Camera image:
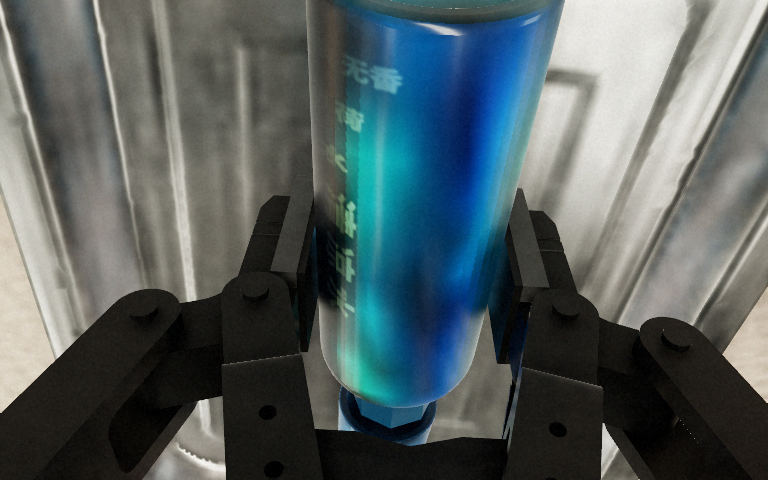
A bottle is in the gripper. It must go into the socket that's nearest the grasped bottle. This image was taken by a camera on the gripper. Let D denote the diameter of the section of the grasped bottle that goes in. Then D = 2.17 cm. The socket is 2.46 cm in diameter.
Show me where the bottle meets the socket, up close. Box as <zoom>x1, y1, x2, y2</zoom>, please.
<zoom>170, 100, 550, 480</zoom>
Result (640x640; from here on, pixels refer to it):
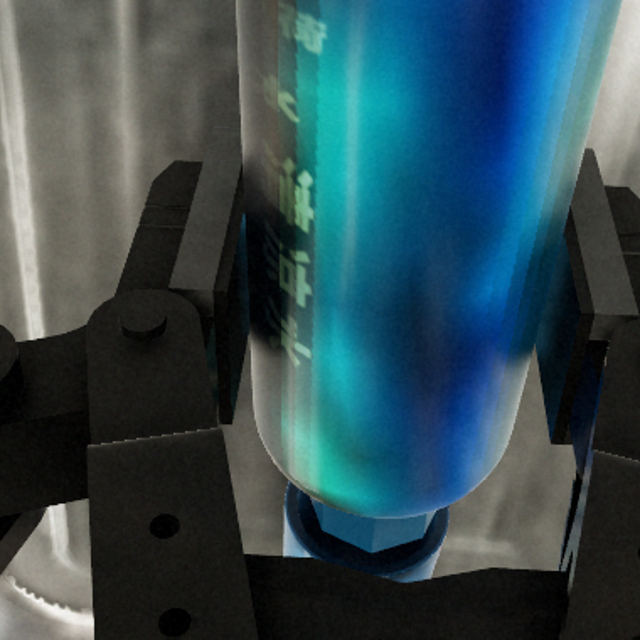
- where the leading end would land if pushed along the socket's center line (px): (370, 512)
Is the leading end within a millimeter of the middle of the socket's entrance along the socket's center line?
no
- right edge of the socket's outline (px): (438, 517)
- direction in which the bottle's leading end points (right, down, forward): [-0.05, 0.70, 0.72]
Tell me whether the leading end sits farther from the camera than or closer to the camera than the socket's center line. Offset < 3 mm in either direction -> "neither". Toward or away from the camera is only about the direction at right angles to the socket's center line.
neither
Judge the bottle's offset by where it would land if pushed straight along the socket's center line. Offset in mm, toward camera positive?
2 mm
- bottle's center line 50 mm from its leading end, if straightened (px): (415, 269)
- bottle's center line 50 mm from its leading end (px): (394, 296)
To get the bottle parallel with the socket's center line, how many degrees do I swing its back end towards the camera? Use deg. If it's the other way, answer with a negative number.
-7
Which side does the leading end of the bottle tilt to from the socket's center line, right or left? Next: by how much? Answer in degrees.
right, 2°
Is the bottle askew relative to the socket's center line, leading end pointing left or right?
right
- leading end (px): (374, 490)
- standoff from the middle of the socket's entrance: 6 mm
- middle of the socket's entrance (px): (367, 504)
